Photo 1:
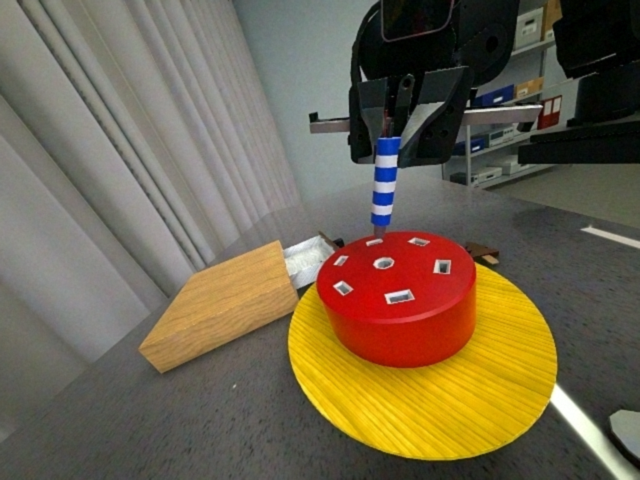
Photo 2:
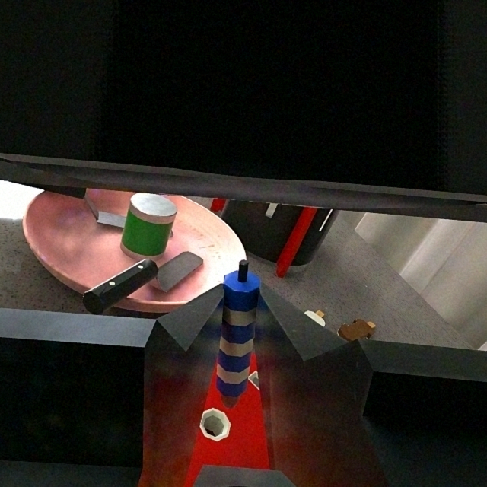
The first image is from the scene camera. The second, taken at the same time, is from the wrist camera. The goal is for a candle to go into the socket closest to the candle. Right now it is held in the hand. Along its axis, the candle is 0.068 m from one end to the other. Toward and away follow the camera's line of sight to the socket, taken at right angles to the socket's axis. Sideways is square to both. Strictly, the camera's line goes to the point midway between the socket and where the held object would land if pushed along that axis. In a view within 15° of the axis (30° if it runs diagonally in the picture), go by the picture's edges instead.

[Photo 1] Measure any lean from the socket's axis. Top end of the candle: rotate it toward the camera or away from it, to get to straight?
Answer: Away
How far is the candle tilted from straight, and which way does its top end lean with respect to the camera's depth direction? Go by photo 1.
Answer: 4.6 degrees, top end toward the camera
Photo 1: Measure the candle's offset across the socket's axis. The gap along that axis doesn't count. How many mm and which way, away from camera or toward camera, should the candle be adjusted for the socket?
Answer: 2.6 mm toward the camera.
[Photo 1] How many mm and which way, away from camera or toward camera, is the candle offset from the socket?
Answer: 2.6 mm away from the camera.
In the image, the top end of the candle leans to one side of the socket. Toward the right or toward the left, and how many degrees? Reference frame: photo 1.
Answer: Toward the right, 15.2°
